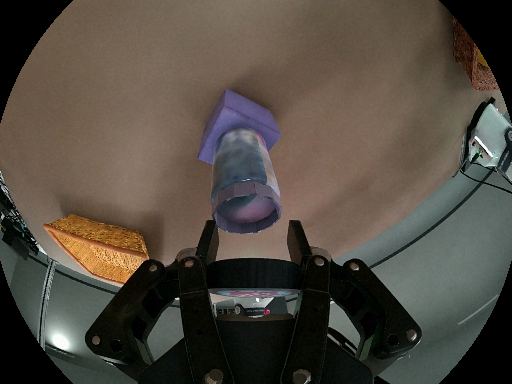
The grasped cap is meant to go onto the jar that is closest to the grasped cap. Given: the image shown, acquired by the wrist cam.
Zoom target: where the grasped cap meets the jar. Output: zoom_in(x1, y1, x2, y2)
zoom_in(170, 170, 340, 340)
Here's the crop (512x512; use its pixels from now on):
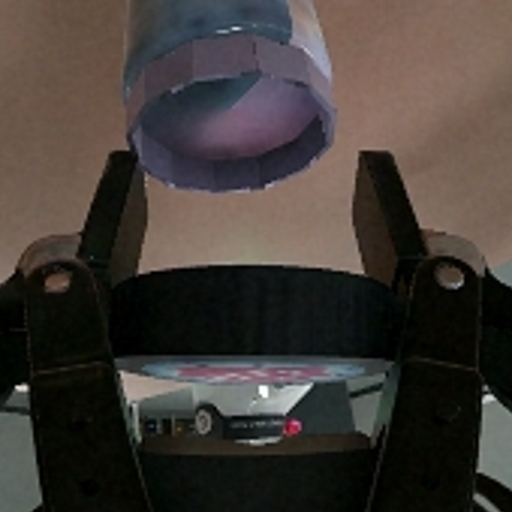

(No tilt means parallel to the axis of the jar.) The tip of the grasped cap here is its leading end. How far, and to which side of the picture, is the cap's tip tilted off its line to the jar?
7.3° to the right

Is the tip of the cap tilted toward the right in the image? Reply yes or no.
yes

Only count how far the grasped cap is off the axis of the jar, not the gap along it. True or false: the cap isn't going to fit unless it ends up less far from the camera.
True

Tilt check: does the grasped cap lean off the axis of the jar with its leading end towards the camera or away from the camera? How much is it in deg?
4.3° towards

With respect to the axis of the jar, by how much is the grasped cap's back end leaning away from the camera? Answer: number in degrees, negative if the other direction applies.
4.3
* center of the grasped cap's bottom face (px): (253, 304)
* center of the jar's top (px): (233, 141)
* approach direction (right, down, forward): [-0.12, -0.73, 0.67]
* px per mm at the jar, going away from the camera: 2.6
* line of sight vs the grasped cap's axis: 76.8°
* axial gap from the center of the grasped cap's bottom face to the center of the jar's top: 35.4 mm
